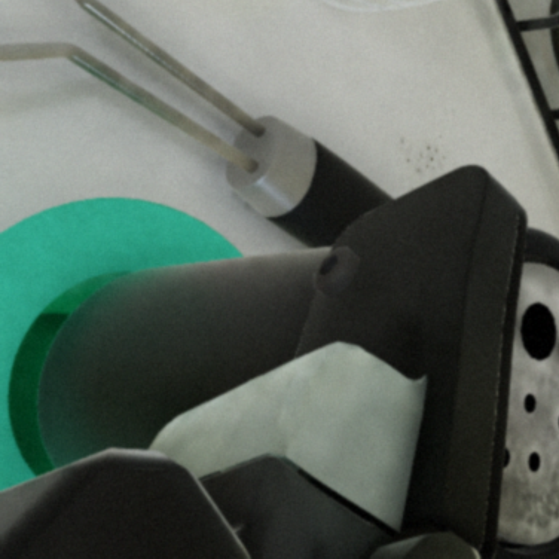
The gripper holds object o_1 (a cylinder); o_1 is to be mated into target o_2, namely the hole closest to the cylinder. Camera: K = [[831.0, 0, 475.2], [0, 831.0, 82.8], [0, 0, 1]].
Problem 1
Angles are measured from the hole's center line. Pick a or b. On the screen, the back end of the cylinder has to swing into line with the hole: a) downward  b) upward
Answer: b

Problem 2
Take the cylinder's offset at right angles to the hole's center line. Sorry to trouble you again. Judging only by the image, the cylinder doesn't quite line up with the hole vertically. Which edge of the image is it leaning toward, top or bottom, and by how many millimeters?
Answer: Bottom, 1.2 mm

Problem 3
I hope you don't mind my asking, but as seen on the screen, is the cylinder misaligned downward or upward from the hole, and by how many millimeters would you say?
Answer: Downward, 1.2 mm

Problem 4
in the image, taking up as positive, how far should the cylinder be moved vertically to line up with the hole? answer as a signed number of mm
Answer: +1.2 mm

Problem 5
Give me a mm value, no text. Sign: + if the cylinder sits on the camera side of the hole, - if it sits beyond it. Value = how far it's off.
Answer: -1.4

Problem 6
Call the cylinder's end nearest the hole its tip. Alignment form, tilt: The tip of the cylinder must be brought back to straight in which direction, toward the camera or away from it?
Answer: The tip must be brought back 4° toward the camera.

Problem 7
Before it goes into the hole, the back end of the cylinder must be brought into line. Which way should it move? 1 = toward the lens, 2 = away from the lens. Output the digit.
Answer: 2
